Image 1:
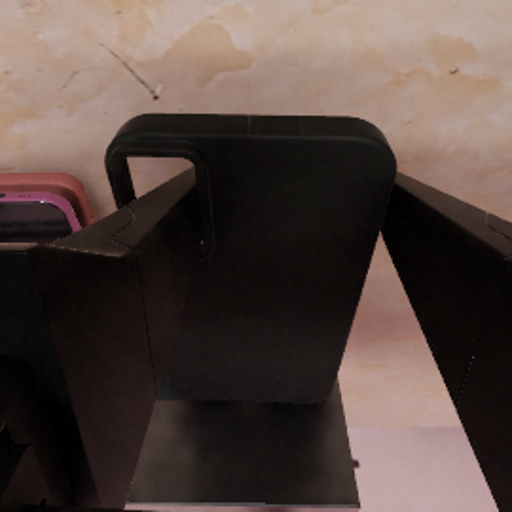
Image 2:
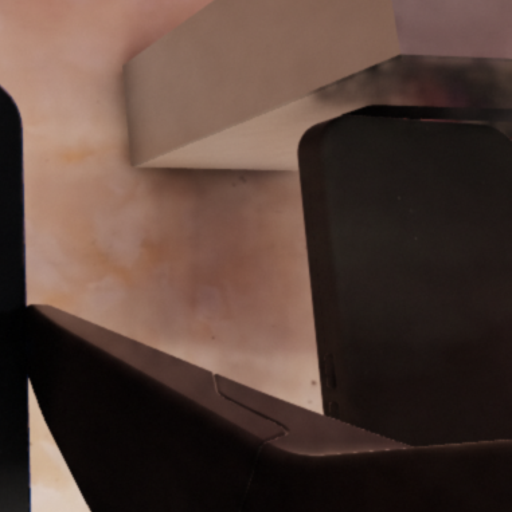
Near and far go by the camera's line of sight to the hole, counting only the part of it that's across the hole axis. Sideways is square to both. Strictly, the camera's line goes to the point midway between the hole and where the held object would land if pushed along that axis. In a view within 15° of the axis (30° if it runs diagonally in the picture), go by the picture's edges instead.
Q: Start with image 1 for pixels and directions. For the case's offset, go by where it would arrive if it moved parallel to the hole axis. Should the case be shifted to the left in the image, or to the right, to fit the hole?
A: It should be shifted to the left.
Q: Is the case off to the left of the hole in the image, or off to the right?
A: It's off to the right.
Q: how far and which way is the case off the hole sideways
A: 22.0 mm right
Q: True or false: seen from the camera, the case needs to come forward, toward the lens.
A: False
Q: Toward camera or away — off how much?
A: 8.2 mm toward the camera.
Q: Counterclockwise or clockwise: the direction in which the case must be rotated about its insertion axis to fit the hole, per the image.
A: counterclockwise
